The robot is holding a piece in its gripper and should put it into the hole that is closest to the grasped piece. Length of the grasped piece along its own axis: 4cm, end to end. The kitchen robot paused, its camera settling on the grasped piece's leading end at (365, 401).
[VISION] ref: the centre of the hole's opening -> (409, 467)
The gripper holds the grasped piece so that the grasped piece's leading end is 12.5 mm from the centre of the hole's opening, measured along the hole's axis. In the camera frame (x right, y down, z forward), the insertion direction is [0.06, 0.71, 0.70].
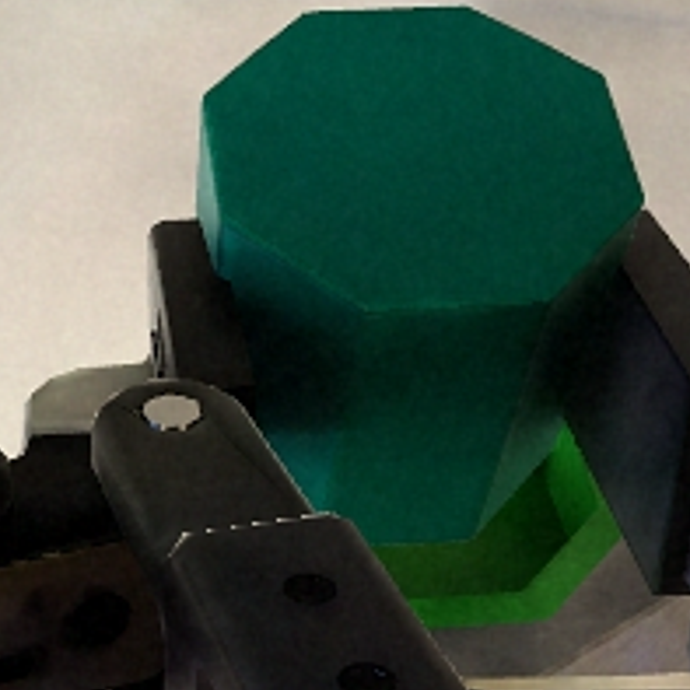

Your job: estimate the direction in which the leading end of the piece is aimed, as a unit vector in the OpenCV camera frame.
[0.03, 0.56, 0.83]
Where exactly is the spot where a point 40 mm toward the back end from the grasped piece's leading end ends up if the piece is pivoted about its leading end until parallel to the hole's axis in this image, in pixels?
(396, 84)
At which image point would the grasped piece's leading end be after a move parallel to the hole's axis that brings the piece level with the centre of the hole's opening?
(357, 482)
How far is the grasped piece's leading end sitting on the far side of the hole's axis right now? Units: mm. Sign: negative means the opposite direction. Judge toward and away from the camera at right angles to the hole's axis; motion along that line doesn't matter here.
-3.2
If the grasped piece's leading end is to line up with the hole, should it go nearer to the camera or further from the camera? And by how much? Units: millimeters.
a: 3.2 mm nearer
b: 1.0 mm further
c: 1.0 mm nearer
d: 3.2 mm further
d
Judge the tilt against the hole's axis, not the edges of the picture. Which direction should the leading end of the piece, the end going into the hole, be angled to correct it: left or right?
right
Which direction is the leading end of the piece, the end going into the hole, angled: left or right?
left
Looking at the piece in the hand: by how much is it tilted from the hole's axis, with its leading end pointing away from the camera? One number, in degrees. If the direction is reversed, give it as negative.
+11
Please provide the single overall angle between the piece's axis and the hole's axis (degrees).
11°
